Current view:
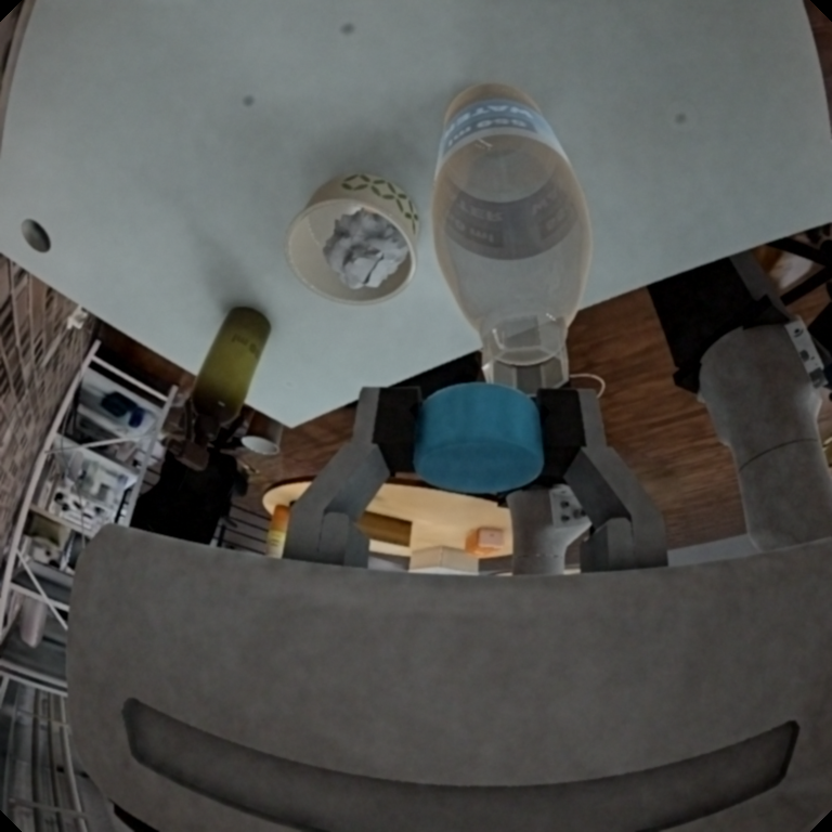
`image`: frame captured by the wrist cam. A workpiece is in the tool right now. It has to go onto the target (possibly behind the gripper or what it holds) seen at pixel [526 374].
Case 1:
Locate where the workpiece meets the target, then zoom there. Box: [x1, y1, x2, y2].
[320, 270, 650, 600]
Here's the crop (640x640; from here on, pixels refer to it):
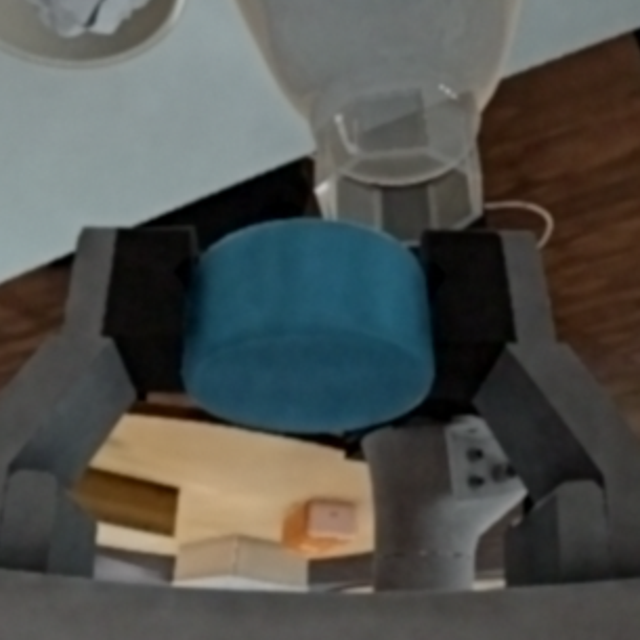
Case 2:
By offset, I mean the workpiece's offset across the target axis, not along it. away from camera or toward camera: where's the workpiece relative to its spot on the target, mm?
toward camera, 4.4 mm
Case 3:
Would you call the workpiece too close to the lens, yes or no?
Yes
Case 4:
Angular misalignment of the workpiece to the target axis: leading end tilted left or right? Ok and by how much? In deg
2° left
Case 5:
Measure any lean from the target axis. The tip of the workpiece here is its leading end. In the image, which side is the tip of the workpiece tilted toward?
Left
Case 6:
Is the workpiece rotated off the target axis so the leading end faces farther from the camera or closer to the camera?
farther
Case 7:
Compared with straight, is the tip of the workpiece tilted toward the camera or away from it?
The tip is tilted 2° away from the camera.
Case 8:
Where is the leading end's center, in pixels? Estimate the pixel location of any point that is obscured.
(307, 285)
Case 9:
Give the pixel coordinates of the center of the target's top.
(400, 202)
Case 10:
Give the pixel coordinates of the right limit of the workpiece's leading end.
(425, 281)
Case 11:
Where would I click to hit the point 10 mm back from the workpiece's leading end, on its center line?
(308, 354)
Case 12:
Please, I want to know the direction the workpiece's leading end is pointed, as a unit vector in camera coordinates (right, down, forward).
[0.08, -0.85, 0.53]
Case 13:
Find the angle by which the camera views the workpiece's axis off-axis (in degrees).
58
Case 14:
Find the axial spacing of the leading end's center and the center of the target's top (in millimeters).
16.4
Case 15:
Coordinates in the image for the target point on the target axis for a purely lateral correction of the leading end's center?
(406, 301)
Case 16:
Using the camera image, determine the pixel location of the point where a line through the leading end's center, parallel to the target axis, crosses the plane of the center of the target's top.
(309, 185)
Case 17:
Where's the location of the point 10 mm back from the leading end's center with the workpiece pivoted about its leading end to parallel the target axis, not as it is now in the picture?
(305, 355)
